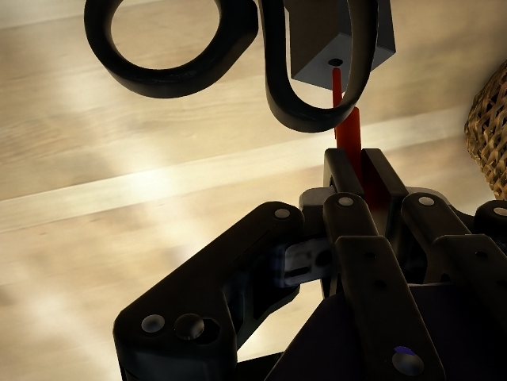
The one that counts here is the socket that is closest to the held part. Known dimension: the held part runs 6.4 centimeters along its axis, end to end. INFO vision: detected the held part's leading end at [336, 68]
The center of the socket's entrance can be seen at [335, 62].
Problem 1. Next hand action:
It's lined up and straight, so slide it straight in.
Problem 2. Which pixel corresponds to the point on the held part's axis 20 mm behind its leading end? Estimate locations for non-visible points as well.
[338, 110]
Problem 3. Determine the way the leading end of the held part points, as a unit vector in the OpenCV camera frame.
[0.02, -0.95, 0.33]
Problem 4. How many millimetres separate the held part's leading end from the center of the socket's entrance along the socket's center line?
2.9 mm
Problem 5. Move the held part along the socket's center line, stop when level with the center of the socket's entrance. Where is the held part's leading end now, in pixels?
[335, 62]
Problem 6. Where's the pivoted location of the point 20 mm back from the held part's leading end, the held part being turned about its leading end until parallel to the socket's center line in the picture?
[339, 110]
